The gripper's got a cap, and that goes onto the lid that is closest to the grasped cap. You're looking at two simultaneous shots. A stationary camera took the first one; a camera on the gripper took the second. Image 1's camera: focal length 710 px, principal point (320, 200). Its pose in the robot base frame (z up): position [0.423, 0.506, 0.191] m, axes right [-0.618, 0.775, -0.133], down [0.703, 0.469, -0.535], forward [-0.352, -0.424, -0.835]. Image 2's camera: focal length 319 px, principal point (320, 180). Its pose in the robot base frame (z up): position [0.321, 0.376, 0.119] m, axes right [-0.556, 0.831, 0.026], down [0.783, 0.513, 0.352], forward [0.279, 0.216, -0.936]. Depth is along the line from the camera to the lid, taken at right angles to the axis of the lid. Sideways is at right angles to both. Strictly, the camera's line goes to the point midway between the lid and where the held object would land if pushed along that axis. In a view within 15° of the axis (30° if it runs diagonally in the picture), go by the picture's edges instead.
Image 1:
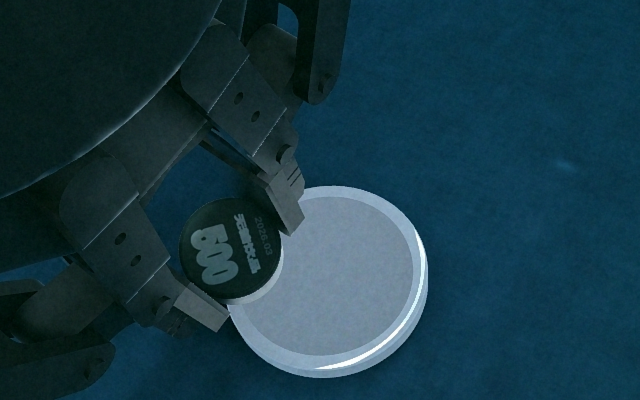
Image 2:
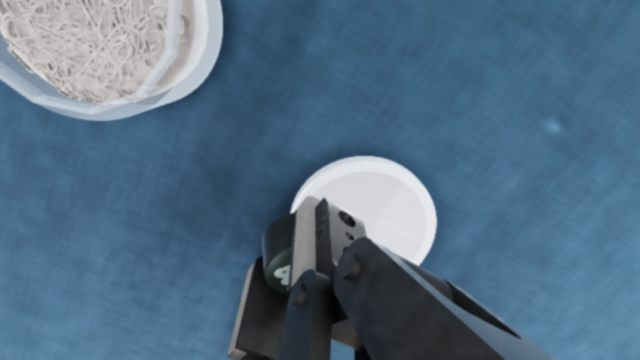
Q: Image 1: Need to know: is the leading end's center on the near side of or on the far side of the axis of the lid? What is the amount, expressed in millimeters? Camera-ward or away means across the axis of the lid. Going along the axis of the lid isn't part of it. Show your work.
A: Image 1: leading end at (235, 256), lid at (324, 270)
Image 2: leading end at (299, 238), lid at (362, 231)
Let g be the gap along the axis, d the offset away from image 1's camera, and s the offset to the right in image 1
s ≈ -22.5 mm
In image 1 it looks 10.8 mm out along the axis: 0.47 g + 0.88 d + 0.1 s = 10.8
In image 2 it looks -4.2 mm out along the axis: 0.52 g - 0.85 d - 0.12 s = -4.2
Solving: g = 5.9 mm, d = 11.7 mm
Answer: 11.7 mm to the far side
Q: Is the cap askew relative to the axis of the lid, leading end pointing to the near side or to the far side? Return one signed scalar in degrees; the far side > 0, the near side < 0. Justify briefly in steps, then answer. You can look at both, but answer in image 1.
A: Leading end at (235, 256)
10 mm back along its center line: (231, 250)
If it were straight, that would be at (227, 240)
The difference has a component of 10.1 px to the near side
At about 3.03 px/mm, that's 10.1 / 3.03 = 3.3 mm
Its rear end leans asin(3.3 / 10) = 19° that way, so its leading end points to the far side
Answer: 19
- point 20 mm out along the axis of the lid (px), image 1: (314, 236)
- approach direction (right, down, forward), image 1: [0.13, 0.53, 0.83]
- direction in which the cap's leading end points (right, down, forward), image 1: [-0.01, 0.26, 0.97]
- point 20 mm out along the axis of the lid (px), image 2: (371, 261)
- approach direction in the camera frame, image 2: [-0.03, -0.35, 0.94]
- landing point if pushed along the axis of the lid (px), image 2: (299, 230)
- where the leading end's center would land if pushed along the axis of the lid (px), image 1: (240, 266)
